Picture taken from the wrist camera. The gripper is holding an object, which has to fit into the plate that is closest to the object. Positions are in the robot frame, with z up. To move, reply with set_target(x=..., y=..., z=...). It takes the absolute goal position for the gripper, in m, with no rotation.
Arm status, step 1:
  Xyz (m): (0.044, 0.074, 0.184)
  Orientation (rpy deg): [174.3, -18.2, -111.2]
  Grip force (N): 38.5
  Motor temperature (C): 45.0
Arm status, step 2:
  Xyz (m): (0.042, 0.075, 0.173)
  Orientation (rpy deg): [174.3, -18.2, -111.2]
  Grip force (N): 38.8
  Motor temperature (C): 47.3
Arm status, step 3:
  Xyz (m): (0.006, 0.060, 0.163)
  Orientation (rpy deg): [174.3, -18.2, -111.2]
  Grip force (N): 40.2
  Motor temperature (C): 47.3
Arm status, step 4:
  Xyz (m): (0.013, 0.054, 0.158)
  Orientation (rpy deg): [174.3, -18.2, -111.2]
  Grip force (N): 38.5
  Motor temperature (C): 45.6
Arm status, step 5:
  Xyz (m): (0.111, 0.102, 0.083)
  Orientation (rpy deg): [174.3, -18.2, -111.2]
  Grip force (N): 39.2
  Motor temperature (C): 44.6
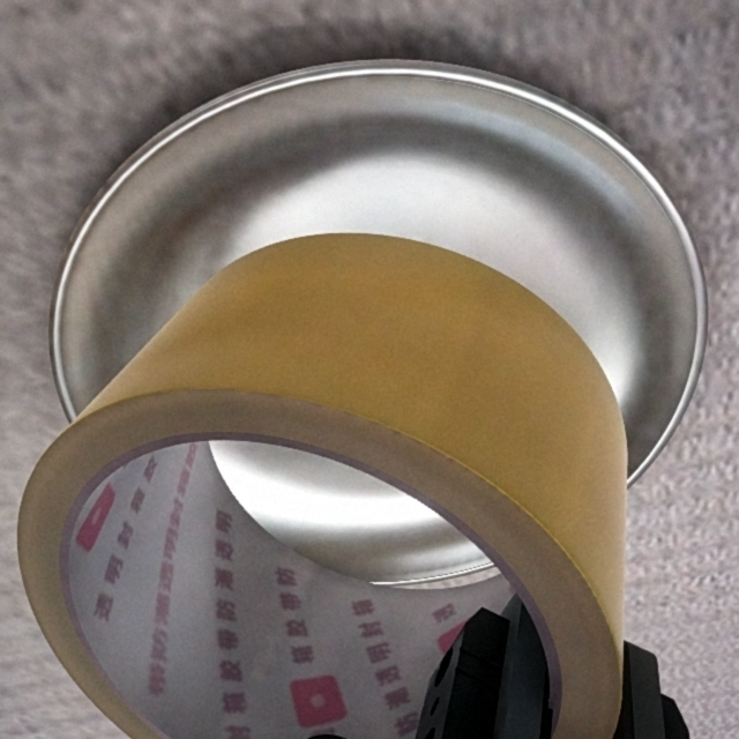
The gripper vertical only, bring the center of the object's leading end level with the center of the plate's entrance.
set_target(x=0.111, y=0.102, z=0.062)
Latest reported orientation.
[174.3, -18.2, -111.2]
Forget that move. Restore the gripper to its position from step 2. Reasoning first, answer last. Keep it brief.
Now at (0.111, 0.102, 0.083)
Move by (-0.069, -0.027, 0.090)
x: 0.111 - 0.069 = 0.042
y: 0.102 - 0.027 = 0.075
z: 0.083 + 0.090 = 0.173
=> set_target(x=0.042, y=0.075, z=0.173)
